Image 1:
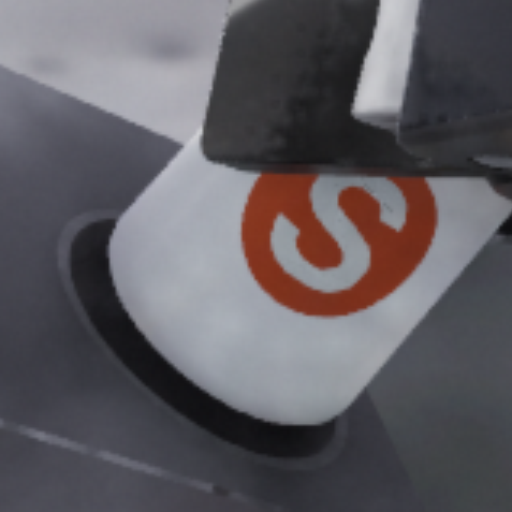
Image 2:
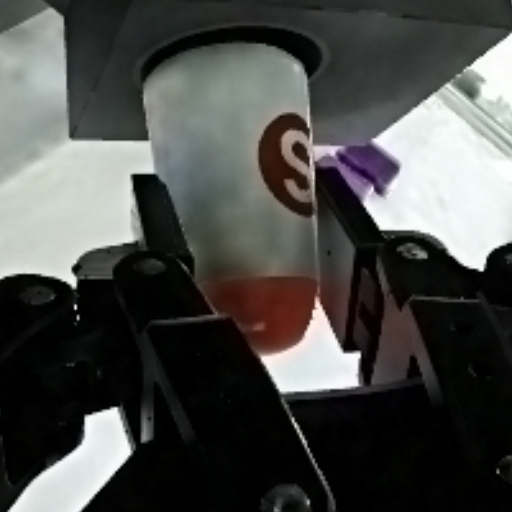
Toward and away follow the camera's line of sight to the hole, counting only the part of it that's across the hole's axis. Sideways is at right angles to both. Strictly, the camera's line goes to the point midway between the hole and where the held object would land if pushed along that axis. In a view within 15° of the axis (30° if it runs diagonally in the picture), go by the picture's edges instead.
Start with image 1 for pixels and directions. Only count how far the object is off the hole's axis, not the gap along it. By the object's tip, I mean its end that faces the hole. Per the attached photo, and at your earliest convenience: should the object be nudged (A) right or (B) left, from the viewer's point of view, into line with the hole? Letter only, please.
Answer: B
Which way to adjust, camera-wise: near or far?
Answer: Near.
